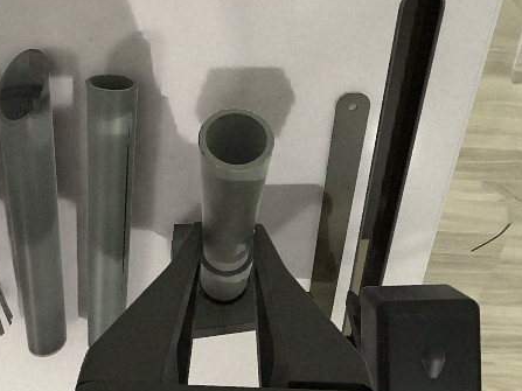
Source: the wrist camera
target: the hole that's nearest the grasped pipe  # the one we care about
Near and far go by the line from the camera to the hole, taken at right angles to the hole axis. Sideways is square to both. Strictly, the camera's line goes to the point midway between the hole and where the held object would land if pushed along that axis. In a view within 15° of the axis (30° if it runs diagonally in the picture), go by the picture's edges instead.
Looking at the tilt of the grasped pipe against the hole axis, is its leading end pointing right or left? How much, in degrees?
4° right

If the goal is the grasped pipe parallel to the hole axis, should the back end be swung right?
yes

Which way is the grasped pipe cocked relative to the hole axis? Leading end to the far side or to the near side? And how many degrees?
5° to the far side

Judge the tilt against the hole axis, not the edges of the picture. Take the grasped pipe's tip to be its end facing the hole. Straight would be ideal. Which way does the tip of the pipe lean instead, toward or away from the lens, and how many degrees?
Away from the lens, 5°

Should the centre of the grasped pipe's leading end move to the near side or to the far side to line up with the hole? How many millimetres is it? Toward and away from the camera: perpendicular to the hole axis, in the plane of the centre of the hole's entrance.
0.2 mm to the far side

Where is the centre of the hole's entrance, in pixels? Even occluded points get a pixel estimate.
(222, 276)

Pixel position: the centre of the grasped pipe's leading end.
(223, 275)

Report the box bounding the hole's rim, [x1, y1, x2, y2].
[195, 250, 249, 305]

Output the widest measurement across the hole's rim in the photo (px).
55

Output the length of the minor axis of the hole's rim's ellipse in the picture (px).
53

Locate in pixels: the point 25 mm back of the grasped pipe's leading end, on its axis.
(225, 262)

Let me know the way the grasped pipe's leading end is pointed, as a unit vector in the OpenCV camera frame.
[-0.03, 0.55, 0.83]

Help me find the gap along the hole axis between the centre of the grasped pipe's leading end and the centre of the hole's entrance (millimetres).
2.6

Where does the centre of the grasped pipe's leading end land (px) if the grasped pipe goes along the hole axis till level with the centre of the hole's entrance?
(223, 277)

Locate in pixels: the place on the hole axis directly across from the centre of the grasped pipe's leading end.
(223, 275)
